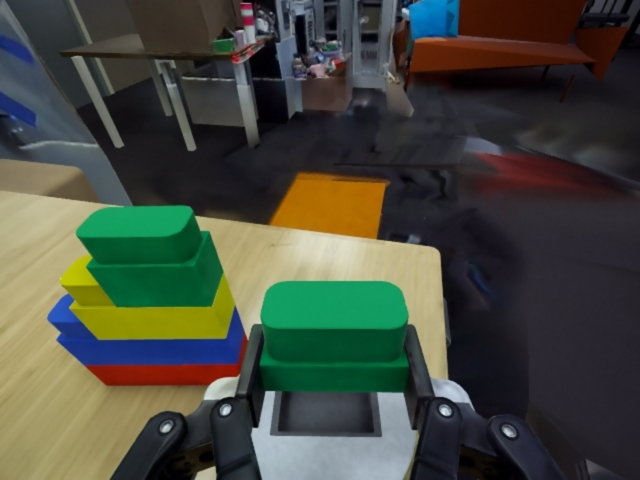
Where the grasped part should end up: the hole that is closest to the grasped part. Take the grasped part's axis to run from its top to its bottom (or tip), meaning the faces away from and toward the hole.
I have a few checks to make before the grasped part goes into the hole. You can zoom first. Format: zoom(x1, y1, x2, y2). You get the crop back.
zoom(210, 240, 450, 480)
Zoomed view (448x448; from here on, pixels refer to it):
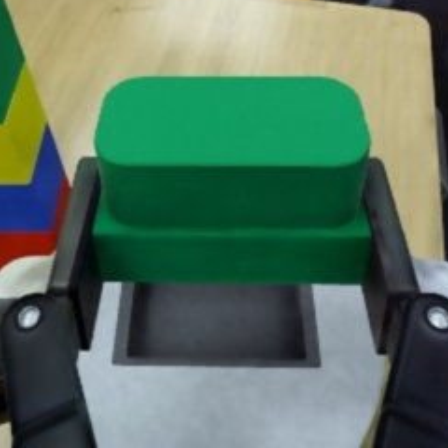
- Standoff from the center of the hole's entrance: 92.6 mm
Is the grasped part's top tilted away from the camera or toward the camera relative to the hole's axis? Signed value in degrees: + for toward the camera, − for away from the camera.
-9
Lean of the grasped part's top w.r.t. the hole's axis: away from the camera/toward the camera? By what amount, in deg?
Away, 9°
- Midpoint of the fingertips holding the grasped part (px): (230,174)
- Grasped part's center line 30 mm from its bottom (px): (230,145)
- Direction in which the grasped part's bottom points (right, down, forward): [0.03, 0.84, 0.54]
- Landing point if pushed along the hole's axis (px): (232,351)
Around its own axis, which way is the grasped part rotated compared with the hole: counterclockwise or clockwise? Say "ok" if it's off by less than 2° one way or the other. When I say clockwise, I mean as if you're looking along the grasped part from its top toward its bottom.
ok
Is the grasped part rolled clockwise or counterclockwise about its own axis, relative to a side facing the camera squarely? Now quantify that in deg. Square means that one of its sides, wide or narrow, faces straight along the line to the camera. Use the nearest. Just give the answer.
0°
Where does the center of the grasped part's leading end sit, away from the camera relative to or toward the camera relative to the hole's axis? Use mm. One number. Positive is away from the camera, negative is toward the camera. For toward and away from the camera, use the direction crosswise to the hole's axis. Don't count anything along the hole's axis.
-14.6
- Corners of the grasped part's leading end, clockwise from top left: (120,178), (342,179), (365,285), (100,282)
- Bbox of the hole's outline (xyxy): [126, 264, 306, 359]
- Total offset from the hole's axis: 15.6 mm
